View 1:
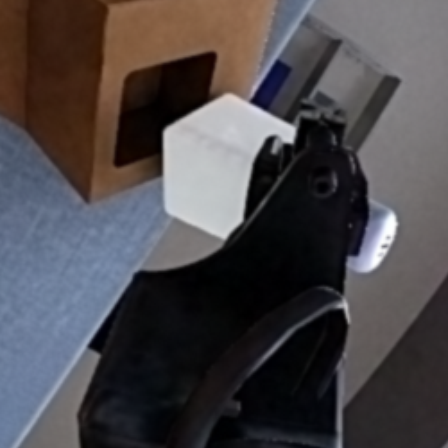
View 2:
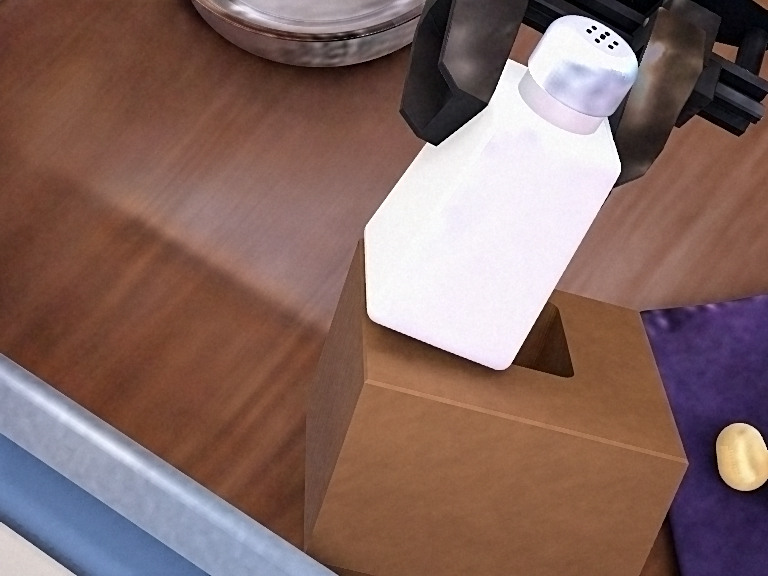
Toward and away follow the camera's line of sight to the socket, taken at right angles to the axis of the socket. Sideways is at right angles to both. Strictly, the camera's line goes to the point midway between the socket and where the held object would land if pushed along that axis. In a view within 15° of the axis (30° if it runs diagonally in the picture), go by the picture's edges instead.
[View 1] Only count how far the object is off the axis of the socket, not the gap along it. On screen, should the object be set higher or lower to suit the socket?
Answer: higher
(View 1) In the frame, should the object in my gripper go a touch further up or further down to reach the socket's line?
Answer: up
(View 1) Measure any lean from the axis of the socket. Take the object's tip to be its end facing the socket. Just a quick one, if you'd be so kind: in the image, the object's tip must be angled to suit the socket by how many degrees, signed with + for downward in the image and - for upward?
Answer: -13°
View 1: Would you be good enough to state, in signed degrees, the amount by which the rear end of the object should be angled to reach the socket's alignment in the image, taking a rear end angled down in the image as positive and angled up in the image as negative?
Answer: +13°
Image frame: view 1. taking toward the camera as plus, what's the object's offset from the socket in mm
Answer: -20.4 mm
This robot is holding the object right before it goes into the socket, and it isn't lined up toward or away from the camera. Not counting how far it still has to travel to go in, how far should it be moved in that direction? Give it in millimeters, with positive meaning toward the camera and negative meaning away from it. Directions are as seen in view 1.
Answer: +20.4 mm
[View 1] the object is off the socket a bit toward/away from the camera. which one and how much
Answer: away, 20.4 mm
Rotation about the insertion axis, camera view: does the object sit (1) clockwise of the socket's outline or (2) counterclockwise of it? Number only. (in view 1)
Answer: 2
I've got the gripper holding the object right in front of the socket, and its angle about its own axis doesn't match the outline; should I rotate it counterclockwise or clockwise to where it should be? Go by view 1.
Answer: Rotate it 4° clockwise.
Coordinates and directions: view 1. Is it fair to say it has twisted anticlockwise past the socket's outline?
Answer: Yes
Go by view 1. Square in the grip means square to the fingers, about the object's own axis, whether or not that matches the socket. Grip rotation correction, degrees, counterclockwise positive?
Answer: -7°
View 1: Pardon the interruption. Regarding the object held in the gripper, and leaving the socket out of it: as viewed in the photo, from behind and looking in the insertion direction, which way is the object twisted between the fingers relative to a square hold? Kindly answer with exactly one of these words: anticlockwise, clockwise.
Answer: anticlockwise
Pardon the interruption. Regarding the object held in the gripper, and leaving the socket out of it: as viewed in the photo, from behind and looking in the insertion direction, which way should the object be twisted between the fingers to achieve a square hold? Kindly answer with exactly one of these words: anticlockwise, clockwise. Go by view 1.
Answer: clockwise
